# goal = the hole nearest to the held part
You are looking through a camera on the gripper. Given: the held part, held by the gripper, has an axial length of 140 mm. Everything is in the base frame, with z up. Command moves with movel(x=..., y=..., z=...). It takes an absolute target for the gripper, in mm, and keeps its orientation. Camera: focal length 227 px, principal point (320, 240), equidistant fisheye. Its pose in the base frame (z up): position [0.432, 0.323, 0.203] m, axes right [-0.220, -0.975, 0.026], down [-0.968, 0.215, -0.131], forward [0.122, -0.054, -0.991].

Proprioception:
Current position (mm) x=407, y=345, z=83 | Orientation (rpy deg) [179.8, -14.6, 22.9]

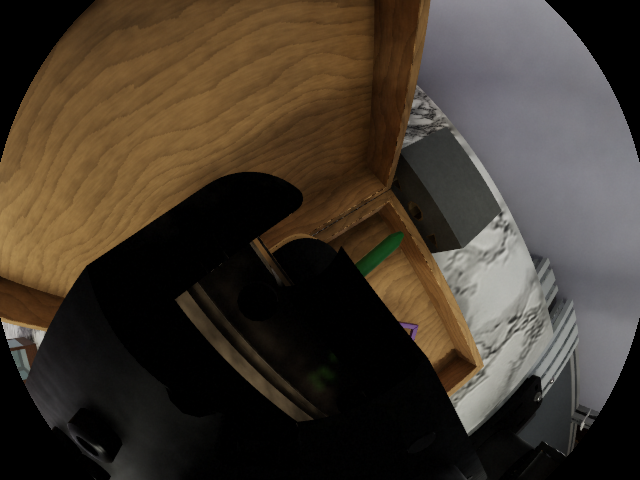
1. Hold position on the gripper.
movel(x=407, y=345, z=83)
